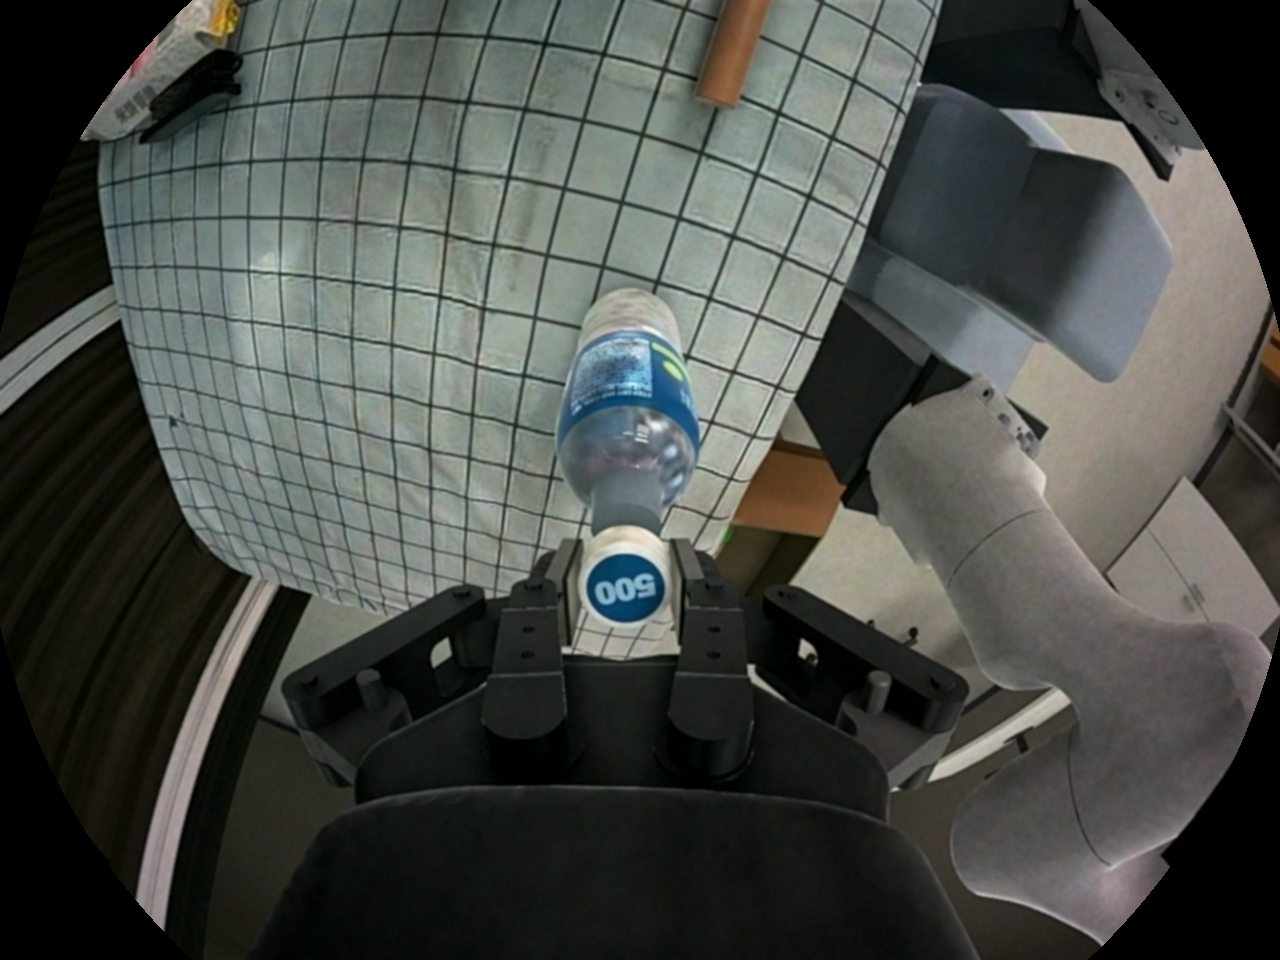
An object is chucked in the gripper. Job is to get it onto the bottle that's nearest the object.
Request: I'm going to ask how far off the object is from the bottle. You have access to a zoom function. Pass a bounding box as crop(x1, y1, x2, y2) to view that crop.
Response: crop(530, 470, 720, 660)
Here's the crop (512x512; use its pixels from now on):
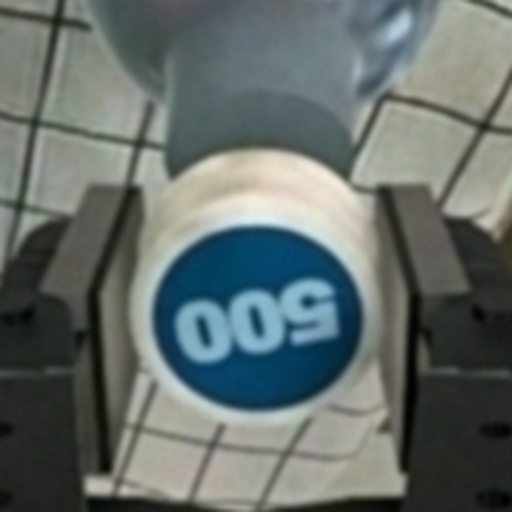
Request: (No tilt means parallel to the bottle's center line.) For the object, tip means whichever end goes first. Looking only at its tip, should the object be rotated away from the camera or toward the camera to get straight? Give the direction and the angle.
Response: Toward the camera, 27°
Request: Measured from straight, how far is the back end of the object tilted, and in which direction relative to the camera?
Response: 27°, toward the camera
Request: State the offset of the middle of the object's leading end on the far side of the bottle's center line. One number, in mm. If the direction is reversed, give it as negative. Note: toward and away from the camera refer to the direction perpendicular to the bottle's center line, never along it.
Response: +9.2
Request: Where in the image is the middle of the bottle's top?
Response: (259, 160)
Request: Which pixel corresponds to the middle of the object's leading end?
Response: (258, 263)
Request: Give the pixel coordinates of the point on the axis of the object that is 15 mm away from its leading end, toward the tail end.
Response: (257, 313)
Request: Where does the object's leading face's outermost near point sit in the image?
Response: (260, 148)
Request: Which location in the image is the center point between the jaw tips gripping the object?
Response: (259, 273)
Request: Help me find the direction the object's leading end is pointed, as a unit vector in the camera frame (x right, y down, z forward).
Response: [-0.02, -0.22, 0.98]
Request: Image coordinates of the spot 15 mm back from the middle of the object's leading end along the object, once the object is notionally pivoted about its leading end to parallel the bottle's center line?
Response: (257, 357)
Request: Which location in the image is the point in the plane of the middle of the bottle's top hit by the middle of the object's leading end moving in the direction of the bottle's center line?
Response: (259, 207)
